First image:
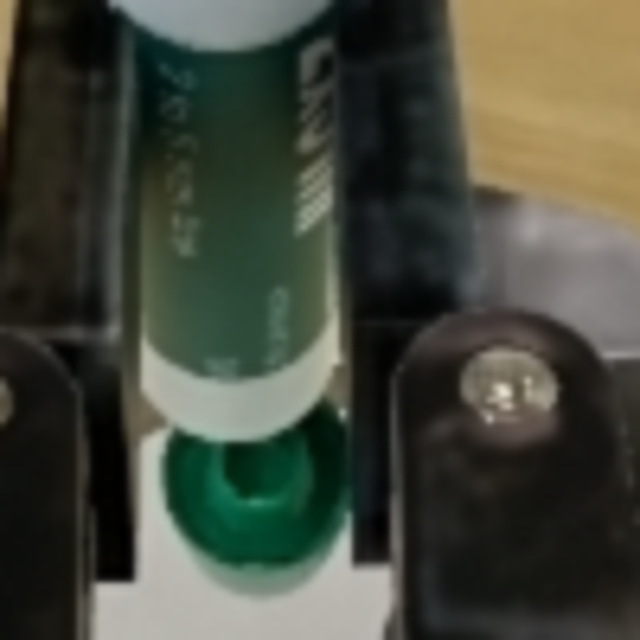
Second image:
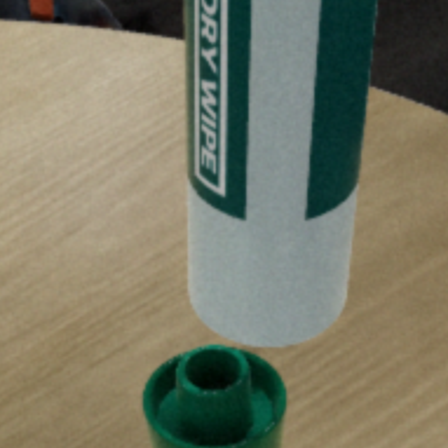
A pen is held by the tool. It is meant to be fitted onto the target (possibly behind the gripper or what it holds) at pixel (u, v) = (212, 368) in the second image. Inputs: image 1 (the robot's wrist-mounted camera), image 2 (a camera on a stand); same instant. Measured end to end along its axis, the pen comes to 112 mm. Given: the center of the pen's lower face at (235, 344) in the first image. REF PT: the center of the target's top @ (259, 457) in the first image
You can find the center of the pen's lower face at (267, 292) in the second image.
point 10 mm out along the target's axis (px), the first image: (259, 431)
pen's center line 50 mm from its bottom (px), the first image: (229, 129)
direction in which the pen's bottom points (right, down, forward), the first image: [-0.06, 0.49, 0.87]
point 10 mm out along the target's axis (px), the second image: (209, 309)
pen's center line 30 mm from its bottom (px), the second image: (277, 60)
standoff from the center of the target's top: 14.4 mm
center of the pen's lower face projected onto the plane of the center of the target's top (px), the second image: (267, 379)
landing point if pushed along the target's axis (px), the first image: (236, 385)
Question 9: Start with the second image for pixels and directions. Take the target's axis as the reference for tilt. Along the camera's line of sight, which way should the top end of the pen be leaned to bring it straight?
Away from the camera
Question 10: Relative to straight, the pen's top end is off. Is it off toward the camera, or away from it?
toward
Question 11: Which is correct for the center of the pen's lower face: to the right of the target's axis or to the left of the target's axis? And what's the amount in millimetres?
right, 6.9 mm
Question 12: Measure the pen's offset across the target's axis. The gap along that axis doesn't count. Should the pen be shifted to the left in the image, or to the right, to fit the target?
It should be shifted to the left.
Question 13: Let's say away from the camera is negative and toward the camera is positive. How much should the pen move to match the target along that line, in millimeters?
-2.2 mm
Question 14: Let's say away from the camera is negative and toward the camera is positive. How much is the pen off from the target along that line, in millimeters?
+2.2 mm
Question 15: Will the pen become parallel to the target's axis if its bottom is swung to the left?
no
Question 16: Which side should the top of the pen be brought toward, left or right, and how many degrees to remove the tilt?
Left, 2°
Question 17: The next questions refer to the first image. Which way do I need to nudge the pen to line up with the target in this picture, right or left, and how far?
Right, 2.4 mm
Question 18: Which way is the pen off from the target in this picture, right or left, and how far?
Left, 2.4 mm
